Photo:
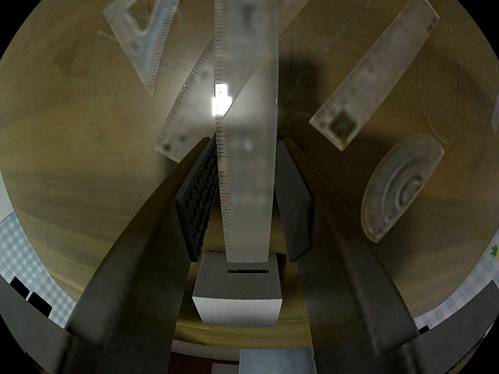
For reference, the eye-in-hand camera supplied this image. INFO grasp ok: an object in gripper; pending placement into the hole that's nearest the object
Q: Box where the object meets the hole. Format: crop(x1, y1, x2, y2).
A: crop(130, 80, 340, 290)
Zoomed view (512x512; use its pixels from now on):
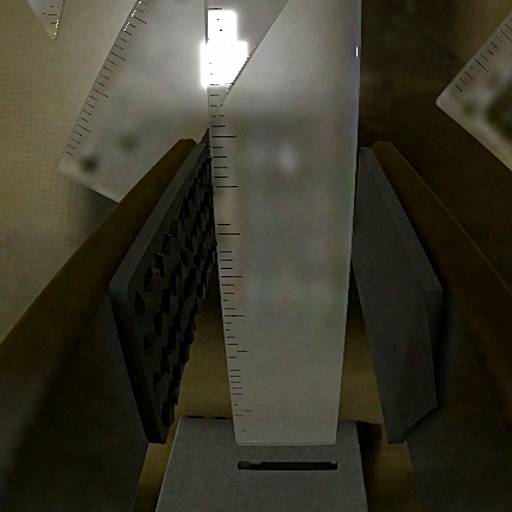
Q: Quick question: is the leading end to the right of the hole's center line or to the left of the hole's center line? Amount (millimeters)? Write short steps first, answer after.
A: Leading end at [285, 445], hole at [287, 466]
Gap along the axis ≈ 9.8 mm
Pushed straight in, it lands at [285, 466]
Its miss has a component of 2.1 px to the left
Scale that way ≈ 3.4 px/mm
Offset = 2.1 / 3.4 = 0.6 mm
Final answer: 0.6 mm left
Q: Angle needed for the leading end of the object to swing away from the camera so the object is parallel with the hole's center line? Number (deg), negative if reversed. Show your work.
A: Leading end at [285, 445]
50 mm back along its center line: [283, 294]
If it were straight, that would be at [283, 291]
The difference has a component of 3.8 px nearer to the camera
At about 2.24 px/mm, that's 3.8 / 2.24 = 1.7 mm
Its back end leans asin(1.7 / 50) = 2° that way, so its leading end points further from the camera
Final answer: -2
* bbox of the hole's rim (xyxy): [237, 461, 338, 470]
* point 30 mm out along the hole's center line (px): [286, 392]
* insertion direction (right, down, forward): [0.00, 0.90, 0.43]
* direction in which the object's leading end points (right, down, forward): [0.00, 0.89, 0.46]
